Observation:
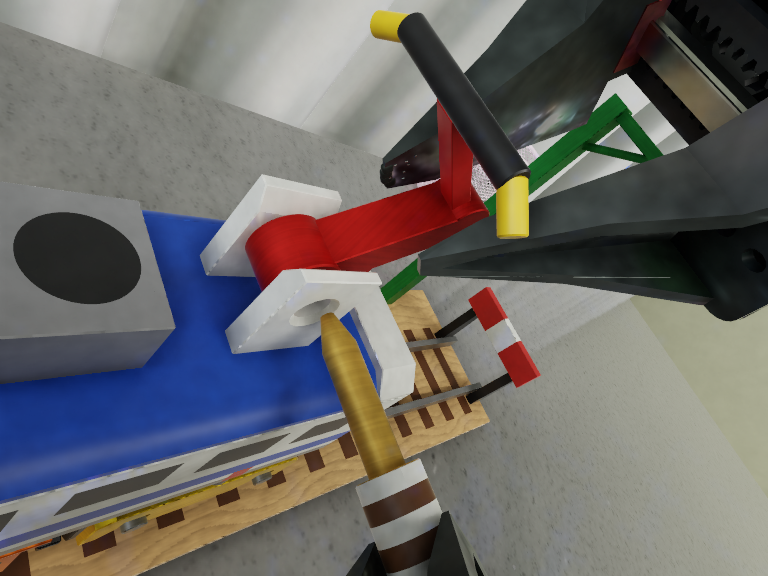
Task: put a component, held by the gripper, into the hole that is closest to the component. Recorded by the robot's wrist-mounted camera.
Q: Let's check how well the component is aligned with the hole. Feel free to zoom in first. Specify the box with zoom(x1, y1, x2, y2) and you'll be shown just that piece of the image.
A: zoom(220, 290, 400, 470)
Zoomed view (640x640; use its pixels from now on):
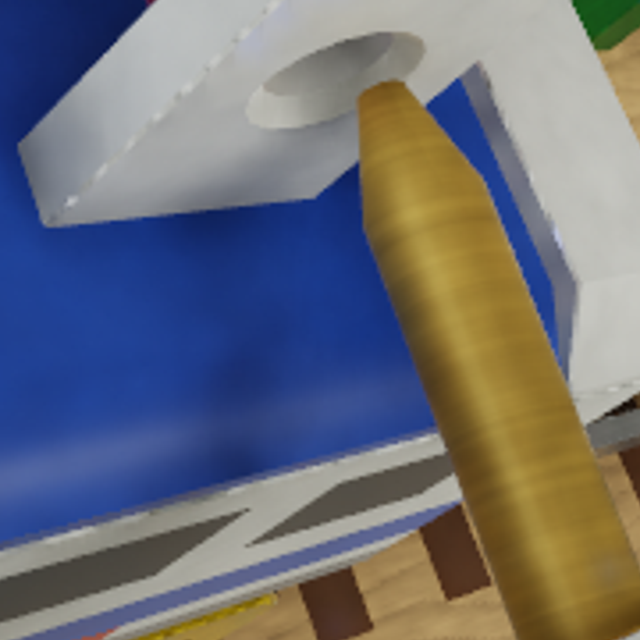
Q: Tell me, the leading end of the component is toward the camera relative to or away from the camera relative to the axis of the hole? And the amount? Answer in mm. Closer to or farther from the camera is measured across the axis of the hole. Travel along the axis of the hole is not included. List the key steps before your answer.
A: Leading end at x=380, y=91, hole at x=336, y=78
Gap along the axis ≈ 0.4 mm
Pushed straight in, it lands at x=378, y=86
Its miss has a component of 22.9 px away from the camera
Scale that way ≈ 5.51 px/mm
Offset = 22.9 / 5.51 = 4.2 mm
Final answer: Away, 4.2 mm
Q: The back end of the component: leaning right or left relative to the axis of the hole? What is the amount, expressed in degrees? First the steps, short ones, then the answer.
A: Leading end at x=380, y=91
30 mm back along its center line: x=558, y=551
If it were straight, that would be at x=564, y=549
The difference has a component of 6.0 px left
At about 17.6 px/mm, that's 6.0 / 17.6 = 0.3 mm
Its back end leans asin(0.3 / 30) = 1° that way, so its leading end points right
Final answer: Left, 1°
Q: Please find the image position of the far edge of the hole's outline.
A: x=347, y=103
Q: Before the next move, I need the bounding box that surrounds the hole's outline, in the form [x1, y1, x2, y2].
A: [256, 36, 414, 118]
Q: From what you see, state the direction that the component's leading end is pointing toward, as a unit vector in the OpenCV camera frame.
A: [-0.38, -0.86, 0.34]
